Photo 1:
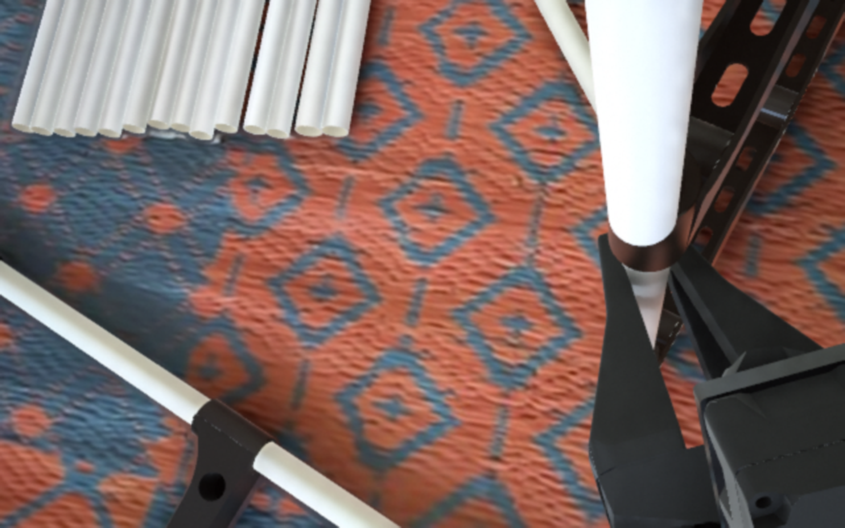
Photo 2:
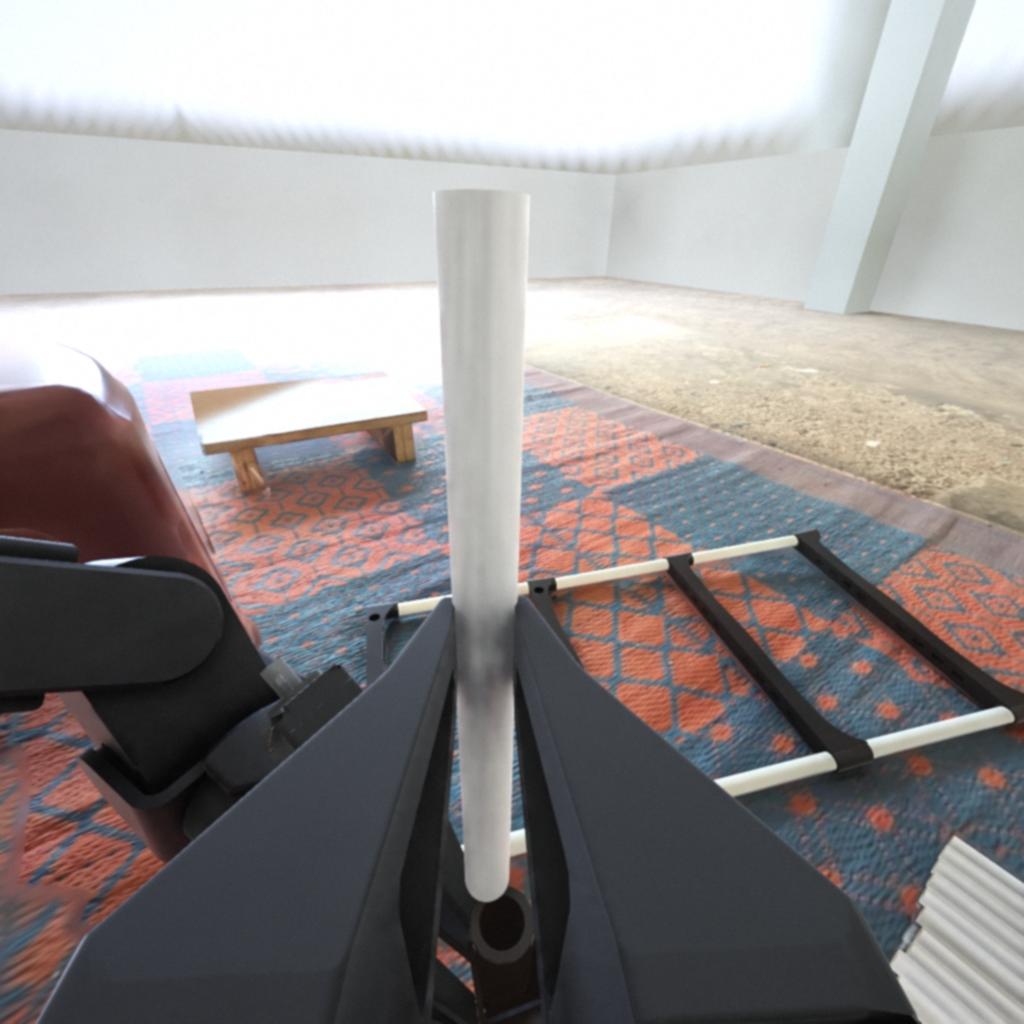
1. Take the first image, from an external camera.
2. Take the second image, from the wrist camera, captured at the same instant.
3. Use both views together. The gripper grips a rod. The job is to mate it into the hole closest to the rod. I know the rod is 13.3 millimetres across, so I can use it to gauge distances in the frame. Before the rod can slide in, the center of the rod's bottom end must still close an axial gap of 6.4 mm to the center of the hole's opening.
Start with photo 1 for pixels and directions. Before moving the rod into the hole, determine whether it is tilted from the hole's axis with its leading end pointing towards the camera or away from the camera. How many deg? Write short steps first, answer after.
If it were straight, the rod would be seen about 20° from end-on
It's seen about 19° from end-on
Its rear end leans 20 - 19 = 1° towards the camera, so its leading end points away from the camera
So: Away, 1 degree

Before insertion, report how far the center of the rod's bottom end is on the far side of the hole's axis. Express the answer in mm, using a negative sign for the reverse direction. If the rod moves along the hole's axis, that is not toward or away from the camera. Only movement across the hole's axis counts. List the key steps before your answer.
Photo 1: leading end at (642, 214), hole at (653, 179)
Photo 2: leading end at (487, 876), hole at (502, 922)
Let g be the gap along the axis, d the offset away from photo 1's camera, and s the offset to the right in photo 1
s ≈ -1.7 mm
In photo 1 it looks -7.0 mm out along the axis: 0.37 g + 0.93 d + 0.01 s = -7.0
In photo 2 it looks 10.7 mm out along the axis: 0.35 g - 0.75 d - 0.56 s = 10.7
Solving: g = 6.3 mm, d = -10.0 mm
So: -10.0

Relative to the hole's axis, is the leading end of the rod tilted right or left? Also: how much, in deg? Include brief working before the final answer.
Leading end at (642, 214)
50 mm back along its center line: (642, 105)
If it were straight, that would be at (650, 99)
The difference has a component of 7.4 px left
At about 7.0 px/mm, that's 7.4 / 7.0 = 1.1 mm
Its rear end leans asin(1.1 / 50) = 1° that way, so its leading end points right
So: Right, 1 degree

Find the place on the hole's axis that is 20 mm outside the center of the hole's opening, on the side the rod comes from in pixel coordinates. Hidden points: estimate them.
(657, 140)

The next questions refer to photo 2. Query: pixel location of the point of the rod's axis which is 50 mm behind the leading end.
(486, 772)

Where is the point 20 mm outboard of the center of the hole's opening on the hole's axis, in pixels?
(502, 888)

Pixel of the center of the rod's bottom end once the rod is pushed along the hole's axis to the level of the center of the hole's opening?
(487, 886)

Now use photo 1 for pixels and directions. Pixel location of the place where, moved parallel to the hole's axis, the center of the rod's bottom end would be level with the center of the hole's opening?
(641, 224)
